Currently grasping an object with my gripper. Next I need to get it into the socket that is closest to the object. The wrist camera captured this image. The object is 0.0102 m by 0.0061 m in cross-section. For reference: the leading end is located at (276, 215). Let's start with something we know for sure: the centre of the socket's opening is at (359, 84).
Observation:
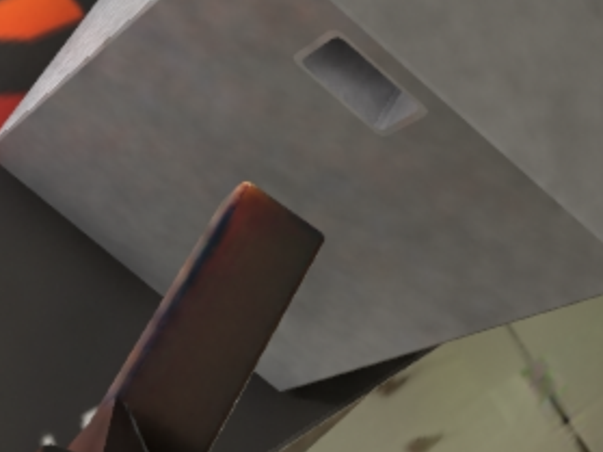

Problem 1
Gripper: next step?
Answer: Twist the object 7° clockwise, as seen from its rear end. Then guide it straight in.

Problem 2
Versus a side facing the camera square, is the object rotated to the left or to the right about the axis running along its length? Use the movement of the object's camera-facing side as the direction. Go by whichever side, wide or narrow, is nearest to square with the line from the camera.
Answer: Right
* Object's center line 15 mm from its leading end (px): (207, 334)
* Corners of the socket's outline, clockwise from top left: (298, 61), (338, 34), (421, 108), (379, 131)
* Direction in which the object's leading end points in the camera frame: [0.47, -0.75, 0.47]
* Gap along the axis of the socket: 19 mm
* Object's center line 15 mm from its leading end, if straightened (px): (205, 332)
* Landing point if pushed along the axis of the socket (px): (356, 84)
